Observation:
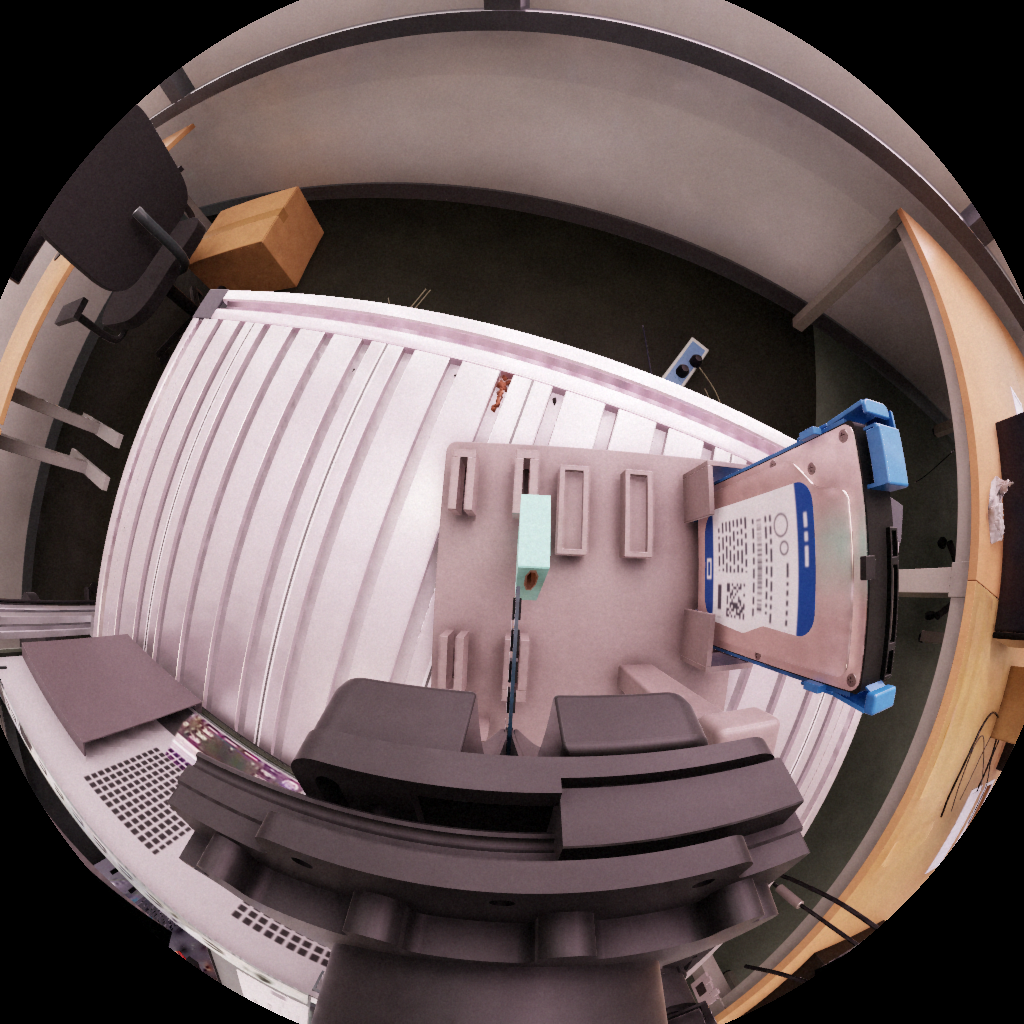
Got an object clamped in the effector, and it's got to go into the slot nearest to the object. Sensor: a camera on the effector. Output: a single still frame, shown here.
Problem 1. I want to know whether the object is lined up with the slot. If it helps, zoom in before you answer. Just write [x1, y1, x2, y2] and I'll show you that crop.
[390, 500, 720, 830]
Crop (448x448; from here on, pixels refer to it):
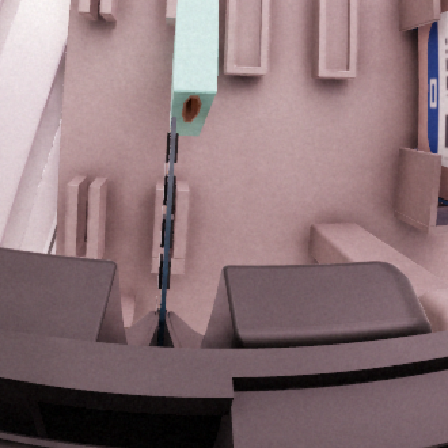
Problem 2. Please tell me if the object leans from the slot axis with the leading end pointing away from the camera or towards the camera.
towards
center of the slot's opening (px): (190, 110)
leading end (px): (173, 120)
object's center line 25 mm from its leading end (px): (169, 199)
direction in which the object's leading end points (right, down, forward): [0.06, -0.97, 0.26]
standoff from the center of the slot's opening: 3.2 mm
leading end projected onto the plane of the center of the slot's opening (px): (173, 110)
